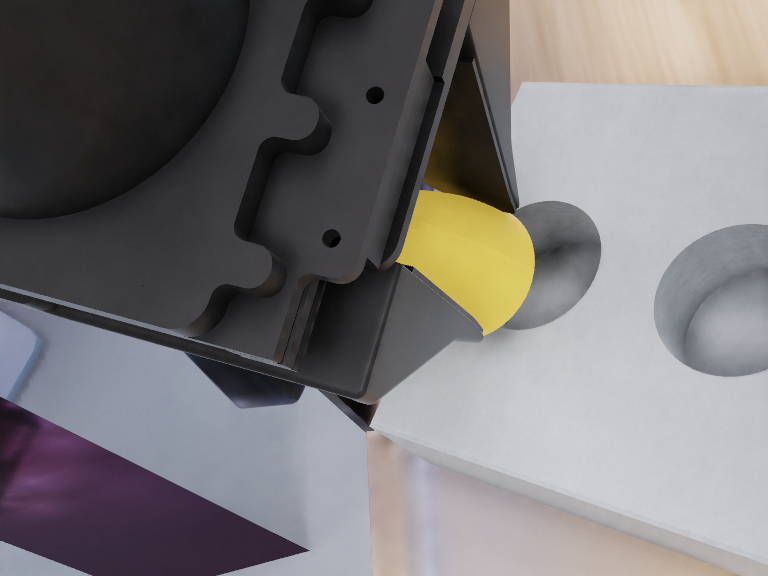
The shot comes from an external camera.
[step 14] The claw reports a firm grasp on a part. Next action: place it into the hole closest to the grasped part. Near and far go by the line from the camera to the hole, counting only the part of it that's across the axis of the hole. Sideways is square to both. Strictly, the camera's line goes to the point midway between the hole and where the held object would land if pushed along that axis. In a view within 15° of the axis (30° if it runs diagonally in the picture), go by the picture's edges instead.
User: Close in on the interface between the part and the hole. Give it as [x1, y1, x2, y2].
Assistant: [310, 120, 650, 460]
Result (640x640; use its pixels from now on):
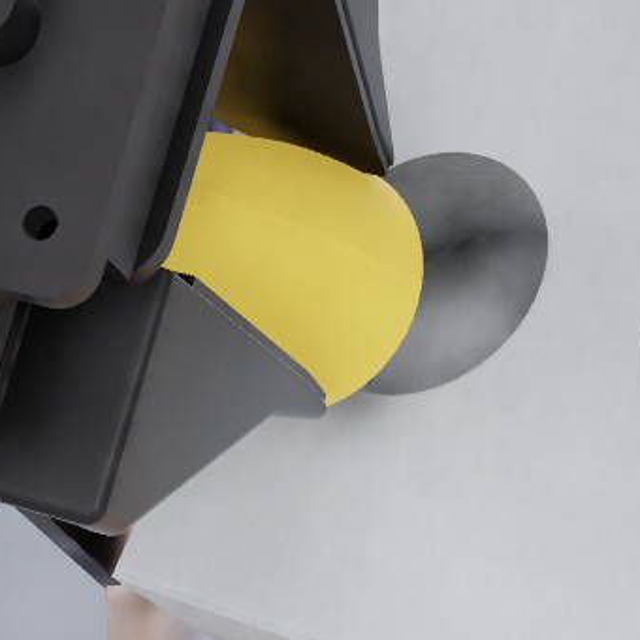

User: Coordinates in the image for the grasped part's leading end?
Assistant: [306, 287]

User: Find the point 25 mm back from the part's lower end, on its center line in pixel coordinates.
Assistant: [198, 222]

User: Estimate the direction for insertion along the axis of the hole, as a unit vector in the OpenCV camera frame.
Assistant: [0.54, 0.44, 0.71]

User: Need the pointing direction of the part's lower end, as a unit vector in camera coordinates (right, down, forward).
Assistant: [0.56, 0.28, 0.78]

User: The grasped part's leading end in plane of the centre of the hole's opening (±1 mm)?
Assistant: no

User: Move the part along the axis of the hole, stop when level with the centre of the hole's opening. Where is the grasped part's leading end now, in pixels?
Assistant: [333, 313]

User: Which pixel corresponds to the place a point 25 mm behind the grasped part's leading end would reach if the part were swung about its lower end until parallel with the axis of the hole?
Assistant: [201, 188]

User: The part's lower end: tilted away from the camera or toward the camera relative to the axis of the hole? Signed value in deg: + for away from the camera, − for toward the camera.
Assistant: 7

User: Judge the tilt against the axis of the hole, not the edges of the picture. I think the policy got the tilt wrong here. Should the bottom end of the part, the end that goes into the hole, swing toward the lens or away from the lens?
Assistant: toward

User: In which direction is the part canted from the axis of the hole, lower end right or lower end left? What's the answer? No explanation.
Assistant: right
